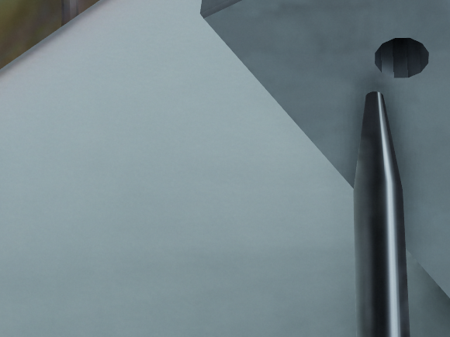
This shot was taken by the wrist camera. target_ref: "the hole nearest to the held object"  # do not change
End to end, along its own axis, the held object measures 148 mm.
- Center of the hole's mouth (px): [401, 58]
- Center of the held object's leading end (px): [374, 96]
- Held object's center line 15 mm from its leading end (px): [379, 229]
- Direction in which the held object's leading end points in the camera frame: [-0.03, -0.80, 0.59]
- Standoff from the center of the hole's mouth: 1.4 mm
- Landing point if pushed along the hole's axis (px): [374, 87]
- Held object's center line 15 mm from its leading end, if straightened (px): [378, 211]
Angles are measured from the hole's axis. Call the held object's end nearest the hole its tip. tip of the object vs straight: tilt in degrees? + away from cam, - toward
-11.0°
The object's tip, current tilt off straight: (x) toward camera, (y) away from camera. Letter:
x
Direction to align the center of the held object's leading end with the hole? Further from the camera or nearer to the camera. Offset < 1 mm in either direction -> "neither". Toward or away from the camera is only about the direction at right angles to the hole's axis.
Nearer
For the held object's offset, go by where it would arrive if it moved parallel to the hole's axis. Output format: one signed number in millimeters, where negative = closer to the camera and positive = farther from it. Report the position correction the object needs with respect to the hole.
-3.8
